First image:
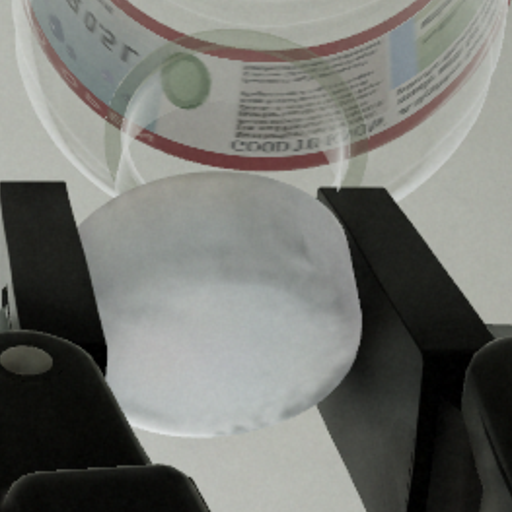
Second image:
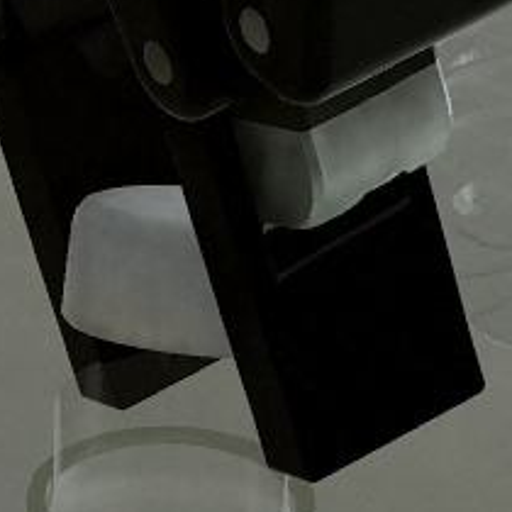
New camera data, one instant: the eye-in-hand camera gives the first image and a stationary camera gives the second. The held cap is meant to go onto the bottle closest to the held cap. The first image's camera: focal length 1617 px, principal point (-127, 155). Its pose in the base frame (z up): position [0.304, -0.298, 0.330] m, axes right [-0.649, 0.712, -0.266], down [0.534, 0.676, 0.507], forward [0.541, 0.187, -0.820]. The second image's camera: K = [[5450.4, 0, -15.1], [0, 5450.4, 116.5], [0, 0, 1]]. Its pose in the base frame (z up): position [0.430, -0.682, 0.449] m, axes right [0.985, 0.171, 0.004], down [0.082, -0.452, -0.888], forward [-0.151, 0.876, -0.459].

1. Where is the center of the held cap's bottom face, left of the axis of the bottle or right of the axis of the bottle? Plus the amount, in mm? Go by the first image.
left, 1.1 mm
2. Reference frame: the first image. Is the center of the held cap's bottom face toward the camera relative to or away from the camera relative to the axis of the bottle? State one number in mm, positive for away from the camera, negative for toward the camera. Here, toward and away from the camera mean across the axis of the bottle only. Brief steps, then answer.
The first image: leading end at (200, 266), bottle at (224, 197)
The second image: leading end at (211, 329), bottle at (172, 408)
Let g be the gap along the axis, d the offset away from the first image's camera, and s the offset to the right in the first image
s ≈ -1.1 mm
In the first image it looks 7.2 mm out along the axis: 0.54 g + 0.84 d + 0.01 s = 7.2
In the second image it looks 7.5 mm out along the axis: 0.86 g + 0.28 d + 0.42 s = 7.5
Solving: g = 8.2 mm, d = 3.3 mm
=> 3.3
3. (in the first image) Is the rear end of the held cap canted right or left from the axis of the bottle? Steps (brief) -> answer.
Leading end at (200, 266)
10 mm back along its center line: (212, 346)
If it were straight, that would be at (190, 326)
The difference has a component of 25.9 px right
At about 10.84 px/mm, that's 25.9 / 10.84 = 2.4 mm
Its rear end leans asin(2.4 / 10) = 14° that way, so its leading end points left
=> right
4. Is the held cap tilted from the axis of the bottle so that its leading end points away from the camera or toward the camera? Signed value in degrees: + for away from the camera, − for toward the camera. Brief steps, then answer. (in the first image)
Leading end at (200, 266)
10 mm back along its center line: (212, 346)
If it were straight, that would be at (190, 326)
The difference has a component of 19.1 px away from the camera
At about 8.42 px/mm, that's 19.1 / 8.42 = 2.3 mm
Its rear end leans asin(2.3 / 10) = 13° that way, so its leading end points toward the camera
=> -13
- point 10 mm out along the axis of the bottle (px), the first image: (215, 251)
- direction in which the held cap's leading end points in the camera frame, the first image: [0.03, -0.71, 0.70]
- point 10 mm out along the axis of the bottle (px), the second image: (174, 316)
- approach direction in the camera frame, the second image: [0.00, 0.89, 0.46]
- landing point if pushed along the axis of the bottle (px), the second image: (209, 404)
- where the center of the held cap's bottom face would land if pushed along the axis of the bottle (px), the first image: (208, 222)
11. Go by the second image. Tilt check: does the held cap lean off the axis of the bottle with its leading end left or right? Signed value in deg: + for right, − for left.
-3
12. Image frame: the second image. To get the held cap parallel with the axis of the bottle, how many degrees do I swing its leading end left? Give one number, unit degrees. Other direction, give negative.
-3
